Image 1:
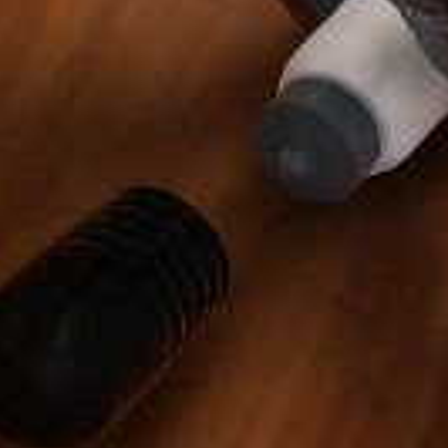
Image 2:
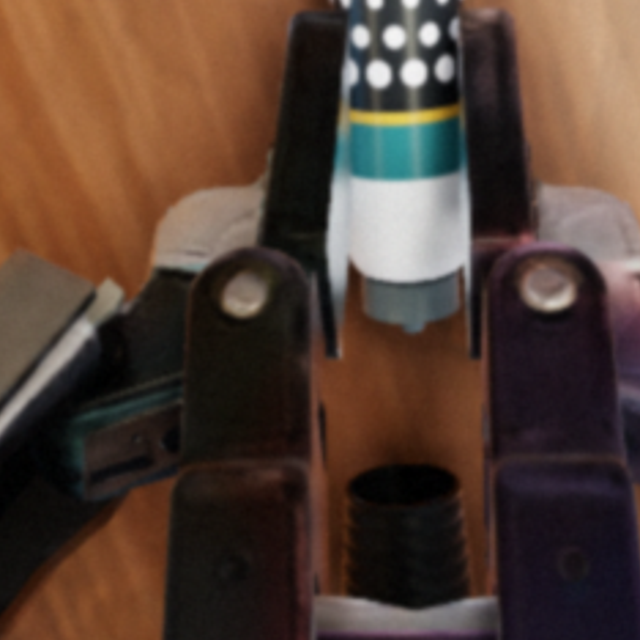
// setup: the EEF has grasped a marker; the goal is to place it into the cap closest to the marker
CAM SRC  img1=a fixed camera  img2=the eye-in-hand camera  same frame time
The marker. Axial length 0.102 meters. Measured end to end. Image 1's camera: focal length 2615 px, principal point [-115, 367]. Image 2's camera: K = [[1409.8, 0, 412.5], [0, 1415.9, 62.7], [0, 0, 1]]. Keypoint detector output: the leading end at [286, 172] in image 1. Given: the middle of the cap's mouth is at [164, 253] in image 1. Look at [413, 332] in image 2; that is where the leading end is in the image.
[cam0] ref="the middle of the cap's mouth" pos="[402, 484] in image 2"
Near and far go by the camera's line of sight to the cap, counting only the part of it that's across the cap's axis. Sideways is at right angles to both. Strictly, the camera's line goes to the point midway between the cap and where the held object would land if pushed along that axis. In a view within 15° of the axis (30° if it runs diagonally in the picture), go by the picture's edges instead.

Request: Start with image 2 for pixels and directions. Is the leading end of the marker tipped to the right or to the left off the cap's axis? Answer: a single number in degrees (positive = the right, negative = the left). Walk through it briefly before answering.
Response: Leading end at [413, 332]
30 mm back along its center line: [402, 108]
If it were straight, that would be at [401, 104]
The difference has a component of 0.7 px to the right
At about 7.81 px/mm, that's 0.7 / 7.81 = 0.1 mm
Its rear end leans asin(0.1 / 30) = 0° that way
Answer: 0
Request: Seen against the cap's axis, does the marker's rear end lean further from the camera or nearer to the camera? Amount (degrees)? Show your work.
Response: If it were straight, the marker would be seen about 74° from end-on
It's seen about 68° from end-on
Its rear end leans 74 - 68 = 6° nearer to the camera, so its leading end points further from the camera
Answer: Nearer, 6°
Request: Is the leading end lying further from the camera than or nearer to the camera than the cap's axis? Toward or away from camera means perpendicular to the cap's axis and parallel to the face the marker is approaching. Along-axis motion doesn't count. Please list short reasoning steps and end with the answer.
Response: Image 2: leading end at [413, 332], cap at [402, 484]
Image 1: leading end at [286, 172], cap at [164, 253]
Let g be the gap along the axis, d the offset away from image 2's camera, and s the offset to the right in image 2
s ≈ 2.4 mm
In image 2 it looks 18.8 mm out along the axis: 0.93 g + 0.37 d = 18.8
In image 1 it looks 15.0 mm out along the axis: 0.73 g - 0.59 d + 0.34 s = 15.0
Solving: g = 20.0 mm, d = 0.7 mm
Answer: Further
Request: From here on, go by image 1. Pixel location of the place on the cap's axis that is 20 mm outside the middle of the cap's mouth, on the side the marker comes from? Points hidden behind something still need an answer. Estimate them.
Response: [267, 157]
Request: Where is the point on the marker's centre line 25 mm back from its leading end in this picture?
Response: [405, 46]
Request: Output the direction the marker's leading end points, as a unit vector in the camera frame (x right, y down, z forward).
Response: [-0.61, 0.60, -0.53]
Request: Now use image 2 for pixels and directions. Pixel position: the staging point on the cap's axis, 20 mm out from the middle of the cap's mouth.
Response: [394, 335]
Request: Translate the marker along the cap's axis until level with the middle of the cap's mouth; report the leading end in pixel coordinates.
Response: [420, 480]
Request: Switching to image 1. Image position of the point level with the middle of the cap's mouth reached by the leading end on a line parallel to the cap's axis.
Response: [184, 268]
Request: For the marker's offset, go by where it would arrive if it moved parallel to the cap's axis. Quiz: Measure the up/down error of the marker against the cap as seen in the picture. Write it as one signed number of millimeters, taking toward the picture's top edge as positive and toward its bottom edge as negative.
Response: -2.5 mm
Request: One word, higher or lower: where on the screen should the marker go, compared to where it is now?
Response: higher
